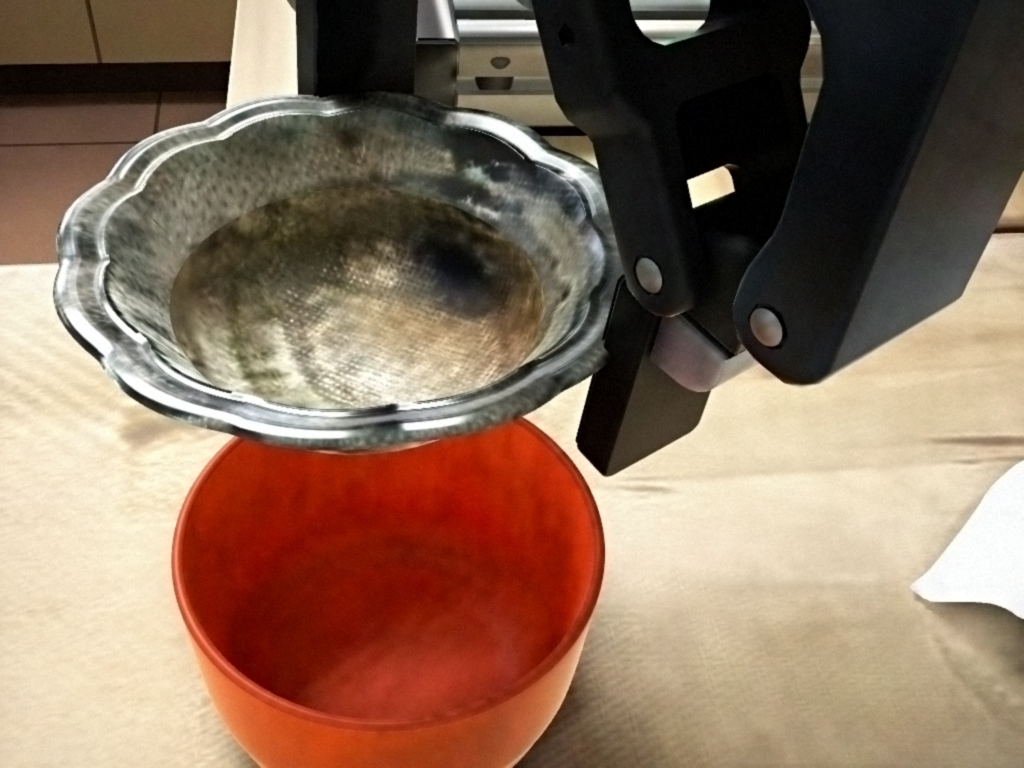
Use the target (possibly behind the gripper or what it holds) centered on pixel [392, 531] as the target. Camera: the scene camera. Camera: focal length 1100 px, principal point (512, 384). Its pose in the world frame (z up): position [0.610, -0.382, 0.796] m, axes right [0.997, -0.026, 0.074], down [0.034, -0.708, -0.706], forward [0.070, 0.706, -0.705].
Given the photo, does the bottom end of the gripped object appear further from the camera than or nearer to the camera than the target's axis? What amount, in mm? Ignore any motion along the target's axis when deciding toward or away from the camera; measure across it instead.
Further, 20 mm
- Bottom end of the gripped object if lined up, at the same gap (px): (392, 456)
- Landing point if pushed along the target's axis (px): (363, 444)
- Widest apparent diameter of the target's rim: 412 px
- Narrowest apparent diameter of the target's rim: 327 px
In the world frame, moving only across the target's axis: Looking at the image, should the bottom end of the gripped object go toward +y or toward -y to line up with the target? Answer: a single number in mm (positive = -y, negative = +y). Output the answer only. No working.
+20
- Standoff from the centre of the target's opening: 20 mm
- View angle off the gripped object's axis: 46.6°
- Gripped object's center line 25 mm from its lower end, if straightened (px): (357, 255)
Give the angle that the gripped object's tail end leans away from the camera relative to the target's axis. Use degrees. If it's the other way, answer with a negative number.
+1.0
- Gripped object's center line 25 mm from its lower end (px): (356, 254)
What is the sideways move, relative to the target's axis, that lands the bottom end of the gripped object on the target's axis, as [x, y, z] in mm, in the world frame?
[6.5, -20.0, 0.0]
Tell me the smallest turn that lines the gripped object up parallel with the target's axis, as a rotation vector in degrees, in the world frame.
[1, 0, 0]
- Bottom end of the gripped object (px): (360, 369)
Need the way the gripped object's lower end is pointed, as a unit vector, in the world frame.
[0.00, -0.02, -1.00]
